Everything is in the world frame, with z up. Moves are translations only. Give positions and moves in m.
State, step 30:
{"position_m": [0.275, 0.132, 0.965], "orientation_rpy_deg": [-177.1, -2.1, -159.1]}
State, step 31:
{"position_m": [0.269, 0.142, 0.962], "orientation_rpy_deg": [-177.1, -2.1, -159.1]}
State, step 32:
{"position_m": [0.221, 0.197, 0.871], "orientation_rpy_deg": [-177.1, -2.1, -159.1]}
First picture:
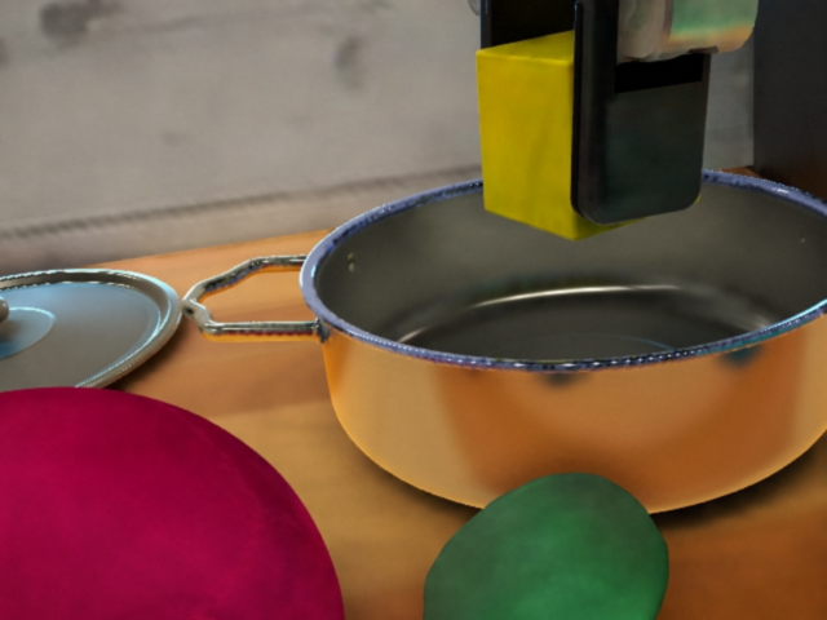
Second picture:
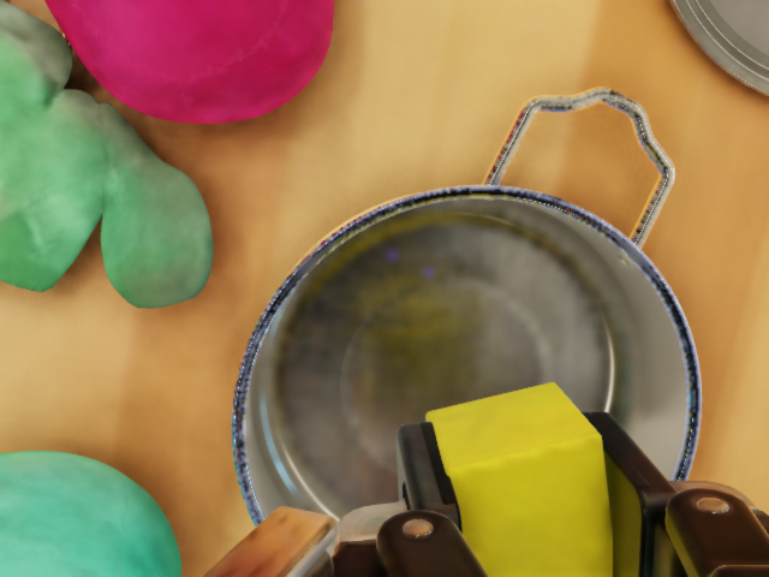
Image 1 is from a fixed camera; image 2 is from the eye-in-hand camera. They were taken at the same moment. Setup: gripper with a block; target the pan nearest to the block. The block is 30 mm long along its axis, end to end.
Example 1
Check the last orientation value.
[-177.1, -2.1, -159.1]

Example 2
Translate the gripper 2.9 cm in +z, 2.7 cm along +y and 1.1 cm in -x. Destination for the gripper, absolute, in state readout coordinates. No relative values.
[0.210, 0.224, 0.900]

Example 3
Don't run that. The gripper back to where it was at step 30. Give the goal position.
[0.275, 0.132, 0.965]
